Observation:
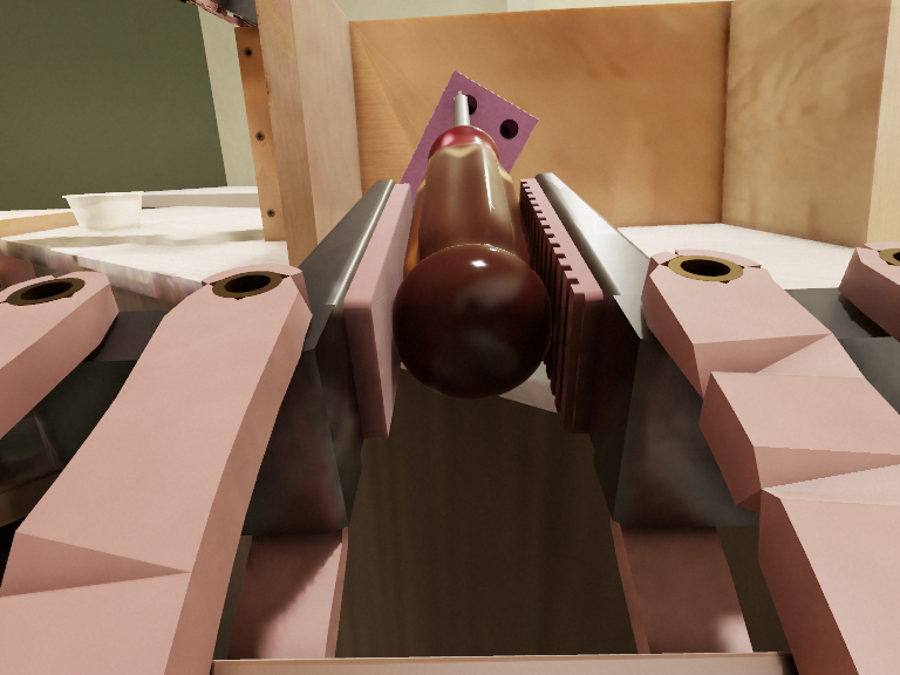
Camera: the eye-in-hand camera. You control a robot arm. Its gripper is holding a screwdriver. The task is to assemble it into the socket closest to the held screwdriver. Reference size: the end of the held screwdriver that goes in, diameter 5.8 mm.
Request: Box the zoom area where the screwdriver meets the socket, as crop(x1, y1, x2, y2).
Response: crop(400, 30, 520, 150)
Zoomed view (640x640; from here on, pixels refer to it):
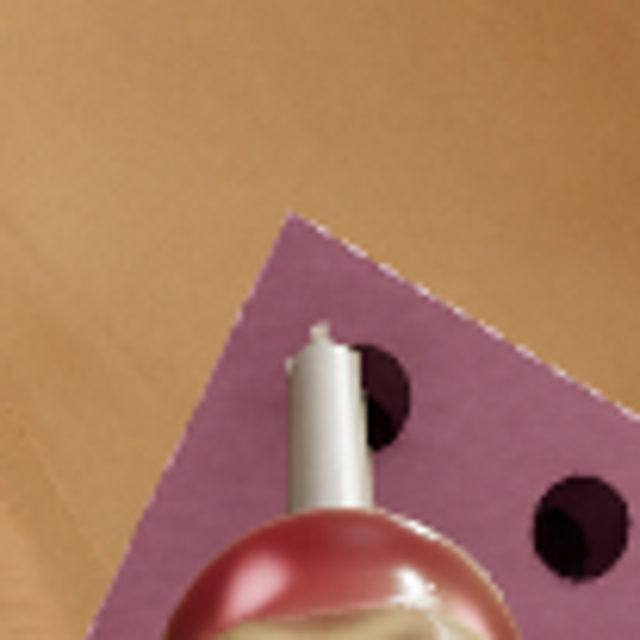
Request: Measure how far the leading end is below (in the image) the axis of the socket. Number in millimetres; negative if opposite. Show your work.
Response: Leading end at (322, 359), socket at (361, 399)
Gap along the axis ≈ 14.4 mm
Pushed straight in, it lands at (321, 380)
Its miss has a component of 19.3 px toward the top of the picture
Scale that way ≈ 12.46 px/mm
Offset = 19.3 / 12.46 = 1.5 mm
Answer: -1.5
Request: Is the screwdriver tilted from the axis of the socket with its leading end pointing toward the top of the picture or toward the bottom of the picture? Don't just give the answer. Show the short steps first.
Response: Leading end at (322, 359)
50 mm back along its center line: (328, 489)
If it were straight, that would be at (330, 262)
The difference has a component of 223.2 px toward the bottom of the picture
At about 16.37 px/mm, that's 223.2 / 16.37 = 13.6 mm
Its tail end leans asin(13.6 / 50) = 16° that way, so its leading end points toward the top of the picture
Answer: up
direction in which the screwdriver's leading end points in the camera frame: [0.01, -0.56, 0.83]
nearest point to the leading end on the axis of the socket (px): (365, 379)
